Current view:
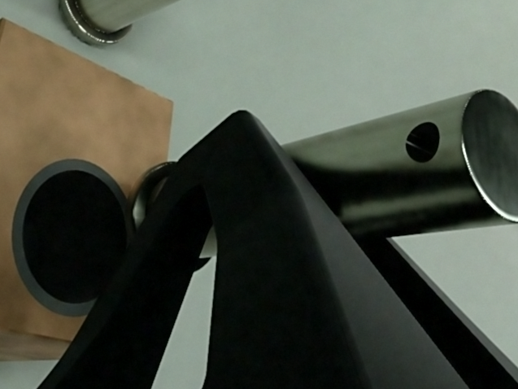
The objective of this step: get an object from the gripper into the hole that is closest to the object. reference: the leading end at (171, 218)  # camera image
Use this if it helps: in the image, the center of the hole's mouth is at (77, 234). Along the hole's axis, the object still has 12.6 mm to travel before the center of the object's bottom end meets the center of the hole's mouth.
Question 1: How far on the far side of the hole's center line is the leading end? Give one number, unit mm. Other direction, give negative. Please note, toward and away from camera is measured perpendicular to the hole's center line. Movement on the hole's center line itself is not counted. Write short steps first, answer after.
Leading end at (171, 218), hole at (77, 234)
Gap along the axis ≈ 12.6 mm
Pushed straight in, it lands at (122, 228)
Its miss has a component of 45.1 px away from the camera
Scale that way ≈ 4.55 px/mm
Offset = 45.1 / 4.55 = 9.9 mm
Answer: 9.9

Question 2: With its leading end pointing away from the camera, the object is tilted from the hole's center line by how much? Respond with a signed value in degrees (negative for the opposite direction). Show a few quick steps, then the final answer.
Leading end at (171, 218)
50 mm back along its center line: (404, 172)
If it were straight, that would be at (448, 161)
The difference has a component of 36.9 px towards the camera
At about 3.68 px/mm, that's 36.9 / 3.68 = 10.0 mm
Its back end leans asin(10.0 / 50) = 12° that way, so its leading end points away from the camera
Answer: 12
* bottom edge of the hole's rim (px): (87, 302)
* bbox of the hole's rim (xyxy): [22, 170, 126, 303]
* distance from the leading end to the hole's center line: 9.9 mm
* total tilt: 12 degrees
